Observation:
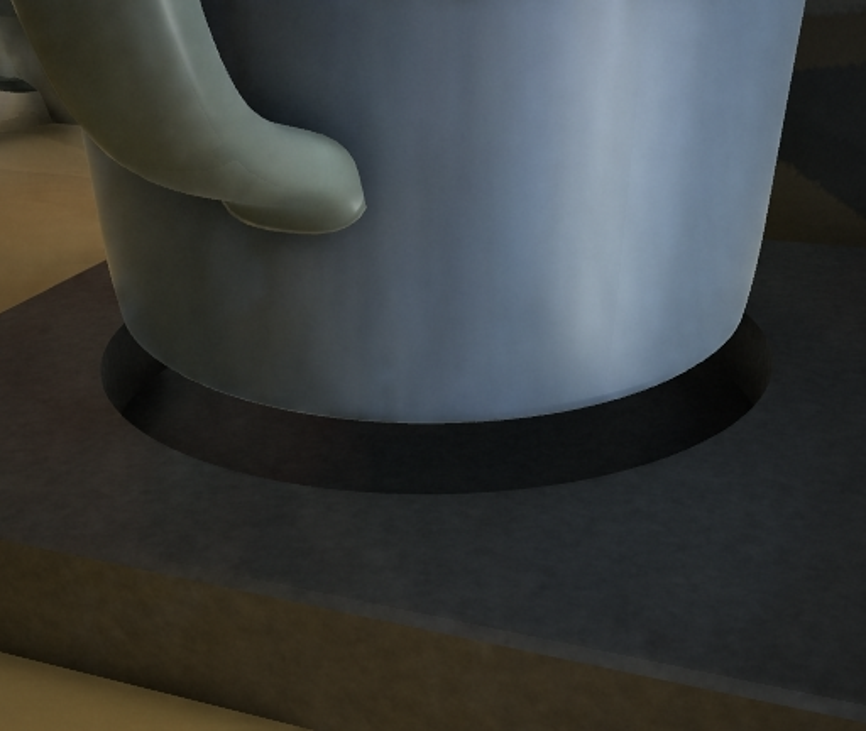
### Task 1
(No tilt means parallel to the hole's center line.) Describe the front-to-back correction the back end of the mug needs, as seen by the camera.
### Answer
Leaning away from the camera

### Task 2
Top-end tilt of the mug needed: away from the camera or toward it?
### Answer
The top end needs tilting 3° away from the camera.
